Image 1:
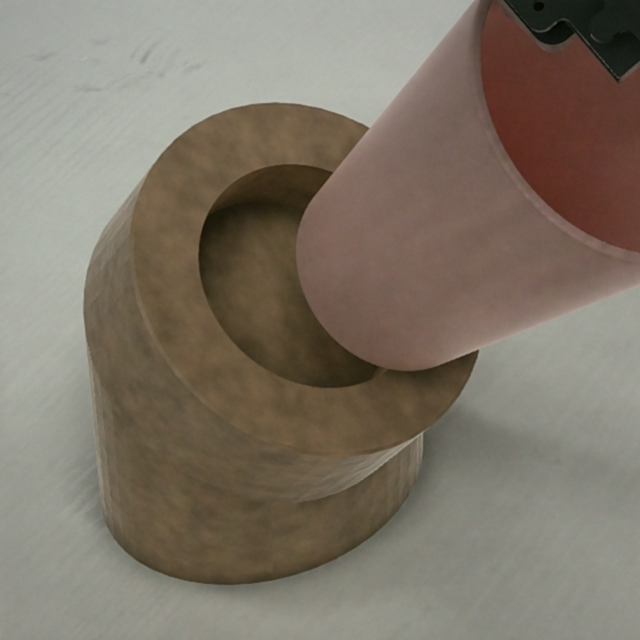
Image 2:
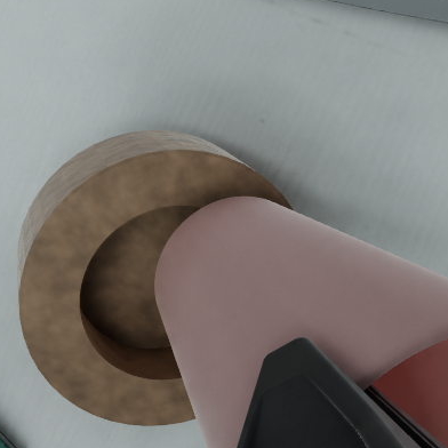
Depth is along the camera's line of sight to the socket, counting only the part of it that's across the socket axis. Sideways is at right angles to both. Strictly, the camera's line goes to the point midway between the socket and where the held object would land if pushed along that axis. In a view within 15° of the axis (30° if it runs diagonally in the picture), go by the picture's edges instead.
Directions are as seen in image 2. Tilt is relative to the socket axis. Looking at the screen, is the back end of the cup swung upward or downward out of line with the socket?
downward
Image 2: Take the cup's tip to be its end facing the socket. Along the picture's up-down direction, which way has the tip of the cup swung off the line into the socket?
Upward
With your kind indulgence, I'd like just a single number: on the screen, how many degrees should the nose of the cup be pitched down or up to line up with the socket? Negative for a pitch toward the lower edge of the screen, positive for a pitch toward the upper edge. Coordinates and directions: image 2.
-2.4°
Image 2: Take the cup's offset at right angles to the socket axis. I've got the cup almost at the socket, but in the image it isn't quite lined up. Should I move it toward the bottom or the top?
bottom
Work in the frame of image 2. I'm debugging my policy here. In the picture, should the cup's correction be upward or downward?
Downward
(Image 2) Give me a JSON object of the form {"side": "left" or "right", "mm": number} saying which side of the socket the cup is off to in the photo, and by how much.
{"side": "right", "mm": 21.1}
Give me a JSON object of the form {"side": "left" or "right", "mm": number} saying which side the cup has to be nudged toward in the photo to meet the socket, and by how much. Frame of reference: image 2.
{"side": "left", "mm": 21.1}
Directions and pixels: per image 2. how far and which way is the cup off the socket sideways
21.1 mm right
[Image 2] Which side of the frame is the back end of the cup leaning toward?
Right
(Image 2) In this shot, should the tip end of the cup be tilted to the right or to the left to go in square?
It should be tilted to the right.
